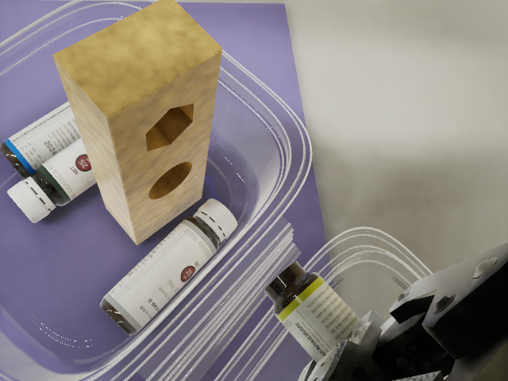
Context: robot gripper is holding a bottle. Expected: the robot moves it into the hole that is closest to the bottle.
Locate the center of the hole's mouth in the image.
[171, 180]
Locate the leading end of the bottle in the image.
[280, 276]
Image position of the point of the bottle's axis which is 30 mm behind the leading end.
[331, 333]
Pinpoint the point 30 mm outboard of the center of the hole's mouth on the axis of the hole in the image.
[213, 228]
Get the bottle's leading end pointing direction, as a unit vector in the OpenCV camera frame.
[-0.66, -0.71, 0.25]
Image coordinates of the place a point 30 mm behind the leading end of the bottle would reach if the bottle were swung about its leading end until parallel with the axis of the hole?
[331, 333]
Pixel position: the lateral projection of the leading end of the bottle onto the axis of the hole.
[266, 289]
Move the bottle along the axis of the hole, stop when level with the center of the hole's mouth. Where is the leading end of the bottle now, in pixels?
[179, 163]
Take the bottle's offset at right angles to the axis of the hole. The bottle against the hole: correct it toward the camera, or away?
away
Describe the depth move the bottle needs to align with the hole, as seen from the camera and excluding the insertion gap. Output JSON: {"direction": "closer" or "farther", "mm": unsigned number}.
{"direction": "farther", "mm": 9.9}
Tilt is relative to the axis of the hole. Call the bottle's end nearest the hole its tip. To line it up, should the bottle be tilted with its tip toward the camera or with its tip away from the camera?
Tilt it 2° with its tip toward the camera.
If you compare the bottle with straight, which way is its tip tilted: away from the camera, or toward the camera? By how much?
Away from the camera, 2 degrees
